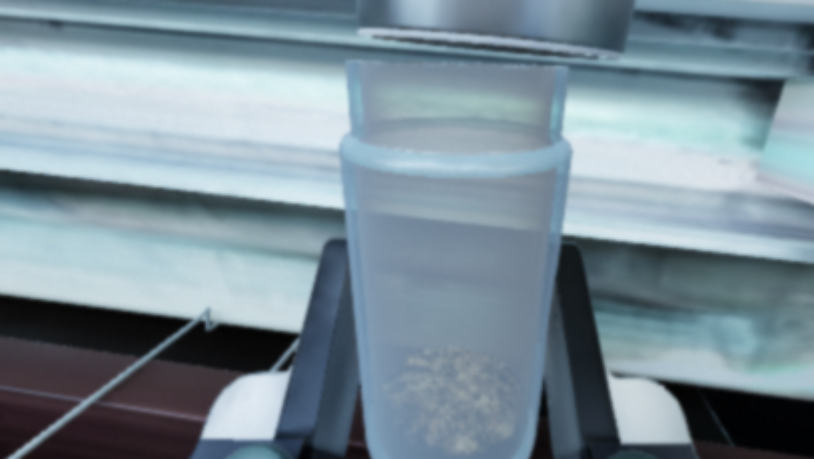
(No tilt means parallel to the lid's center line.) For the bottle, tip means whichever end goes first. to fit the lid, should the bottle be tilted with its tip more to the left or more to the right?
right

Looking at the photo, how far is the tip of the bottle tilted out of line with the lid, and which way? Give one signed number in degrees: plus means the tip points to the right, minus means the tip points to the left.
-3°

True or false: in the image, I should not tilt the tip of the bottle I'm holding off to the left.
True

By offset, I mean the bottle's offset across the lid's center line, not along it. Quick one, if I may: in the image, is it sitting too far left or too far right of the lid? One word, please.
left
